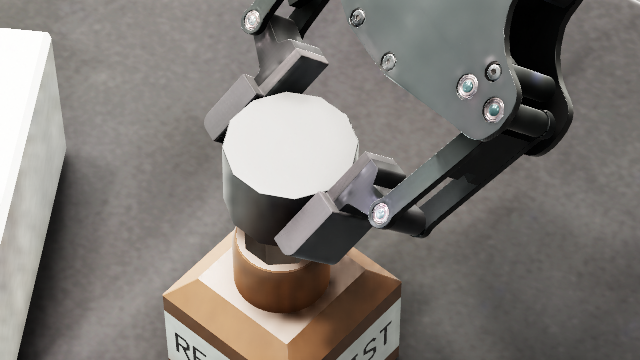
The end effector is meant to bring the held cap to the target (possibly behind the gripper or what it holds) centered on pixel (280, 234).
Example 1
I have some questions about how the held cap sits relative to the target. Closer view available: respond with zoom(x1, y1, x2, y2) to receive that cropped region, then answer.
zoom(170, 60, 420, 310)
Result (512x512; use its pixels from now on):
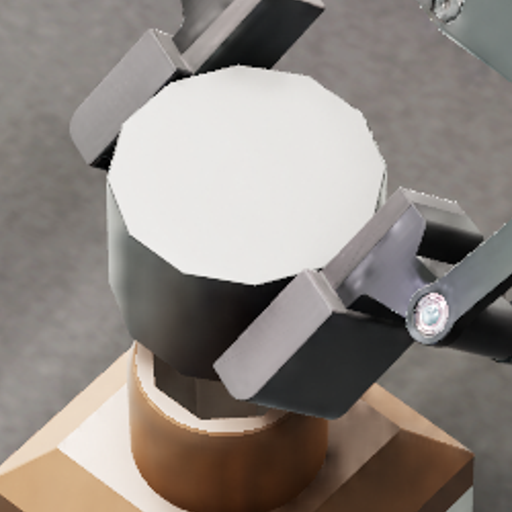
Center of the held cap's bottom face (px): x=245, y=277
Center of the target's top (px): x=227, y=357
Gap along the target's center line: 3.9 mm
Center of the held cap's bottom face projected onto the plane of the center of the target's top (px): x=246, y=295
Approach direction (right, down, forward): [0.00, 0.60, 0.80]

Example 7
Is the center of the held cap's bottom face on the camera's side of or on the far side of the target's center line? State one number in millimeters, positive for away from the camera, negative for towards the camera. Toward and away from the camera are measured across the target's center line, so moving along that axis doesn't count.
9.8

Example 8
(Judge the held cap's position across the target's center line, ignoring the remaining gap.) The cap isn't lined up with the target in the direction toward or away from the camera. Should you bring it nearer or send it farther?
Nearer
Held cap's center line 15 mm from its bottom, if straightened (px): x=244, y=206
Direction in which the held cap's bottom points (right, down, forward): [-0.02, 0.60, 0.80]
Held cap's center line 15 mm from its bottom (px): x=246, y=206

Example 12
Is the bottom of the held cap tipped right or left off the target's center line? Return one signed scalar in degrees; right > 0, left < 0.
-1
